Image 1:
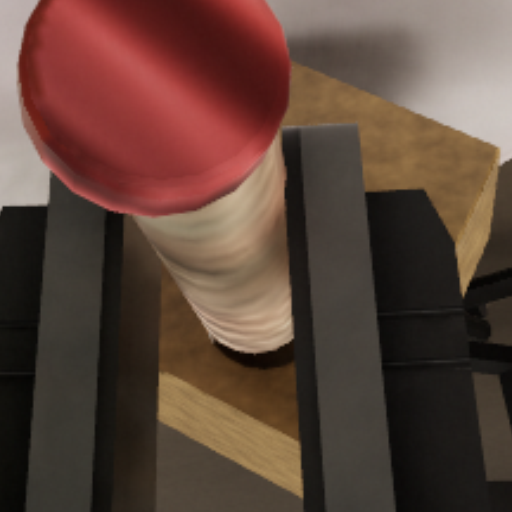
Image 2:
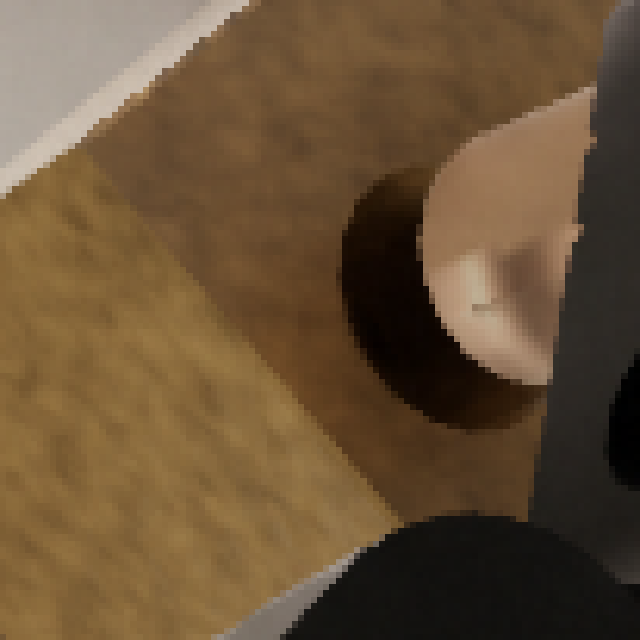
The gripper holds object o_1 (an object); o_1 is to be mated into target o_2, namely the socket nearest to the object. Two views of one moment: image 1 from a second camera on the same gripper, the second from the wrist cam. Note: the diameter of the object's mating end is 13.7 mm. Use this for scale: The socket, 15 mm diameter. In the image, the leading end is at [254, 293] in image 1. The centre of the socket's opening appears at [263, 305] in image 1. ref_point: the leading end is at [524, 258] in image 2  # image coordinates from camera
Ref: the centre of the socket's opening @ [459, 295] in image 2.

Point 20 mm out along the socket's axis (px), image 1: [249, 246]
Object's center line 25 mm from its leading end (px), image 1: [235, 247]
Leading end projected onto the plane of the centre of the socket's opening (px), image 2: [447, 302]
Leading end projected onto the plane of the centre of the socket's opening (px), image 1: [258, 311]

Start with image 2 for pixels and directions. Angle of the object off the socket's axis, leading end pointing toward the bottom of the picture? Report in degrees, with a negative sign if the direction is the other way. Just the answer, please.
-5.3

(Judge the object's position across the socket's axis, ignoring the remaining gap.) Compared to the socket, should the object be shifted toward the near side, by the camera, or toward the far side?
Toward the far side, 0.9 mm.

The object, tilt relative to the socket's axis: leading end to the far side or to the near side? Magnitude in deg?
6.1° to the far side

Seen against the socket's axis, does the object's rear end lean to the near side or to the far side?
Near side
